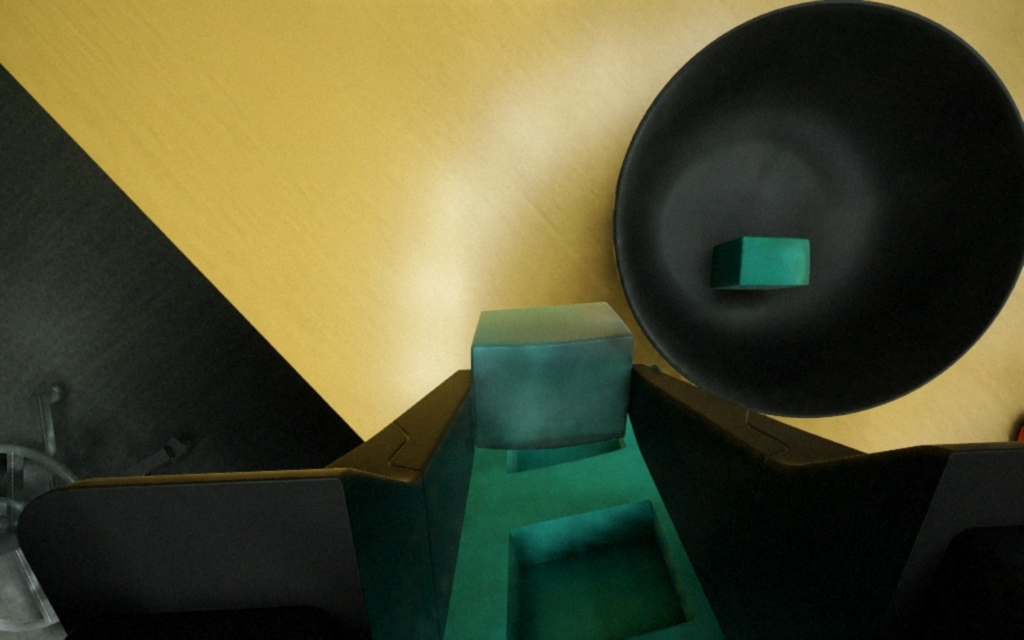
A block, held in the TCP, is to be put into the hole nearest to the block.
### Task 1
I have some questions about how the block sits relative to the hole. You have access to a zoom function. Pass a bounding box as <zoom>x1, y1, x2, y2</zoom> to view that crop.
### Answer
<zoom>300, 100, 840, 640</zoom>
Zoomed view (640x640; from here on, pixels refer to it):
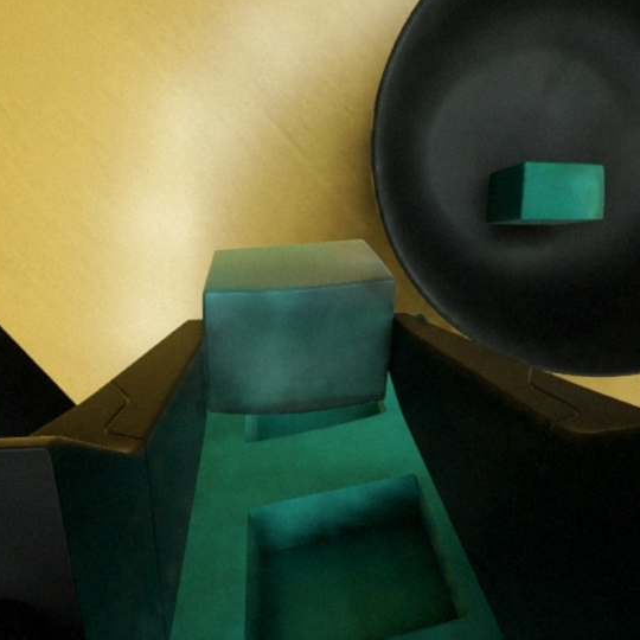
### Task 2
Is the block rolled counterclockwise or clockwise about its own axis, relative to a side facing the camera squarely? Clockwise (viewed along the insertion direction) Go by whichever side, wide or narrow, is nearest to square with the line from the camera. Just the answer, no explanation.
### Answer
counterclockwise
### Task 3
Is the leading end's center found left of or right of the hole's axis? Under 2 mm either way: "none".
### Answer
none
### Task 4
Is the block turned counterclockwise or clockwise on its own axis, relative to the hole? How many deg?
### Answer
1.2° counterclockwise
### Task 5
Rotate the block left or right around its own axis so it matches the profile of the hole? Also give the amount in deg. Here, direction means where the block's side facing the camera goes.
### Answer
1.2° left
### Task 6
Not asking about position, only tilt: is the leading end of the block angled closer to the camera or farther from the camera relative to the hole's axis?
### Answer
closer
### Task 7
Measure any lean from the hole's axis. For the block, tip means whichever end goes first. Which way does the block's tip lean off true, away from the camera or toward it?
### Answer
Toward
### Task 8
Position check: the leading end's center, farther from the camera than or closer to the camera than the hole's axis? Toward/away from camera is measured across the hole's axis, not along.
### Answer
farther
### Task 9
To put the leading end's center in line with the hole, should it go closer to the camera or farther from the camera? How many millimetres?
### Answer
22.0 mm closer
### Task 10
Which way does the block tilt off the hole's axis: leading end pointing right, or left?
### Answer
left
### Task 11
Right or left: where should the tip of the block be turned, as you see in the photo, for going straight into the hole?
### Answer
right
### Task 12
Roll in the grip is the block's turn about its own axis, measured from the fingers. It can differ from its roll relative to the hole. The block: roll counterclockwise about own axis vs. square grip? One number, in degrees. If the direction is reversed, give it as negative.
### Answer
-1.0
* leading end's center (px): x=292, y=376
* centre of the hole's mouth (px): x=341, y=554
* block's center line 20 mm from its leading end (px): x=291, y=301
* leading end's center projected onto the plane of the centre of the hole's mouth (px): x=319, y=484
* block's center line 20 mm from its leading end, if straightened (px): x=274, y=305
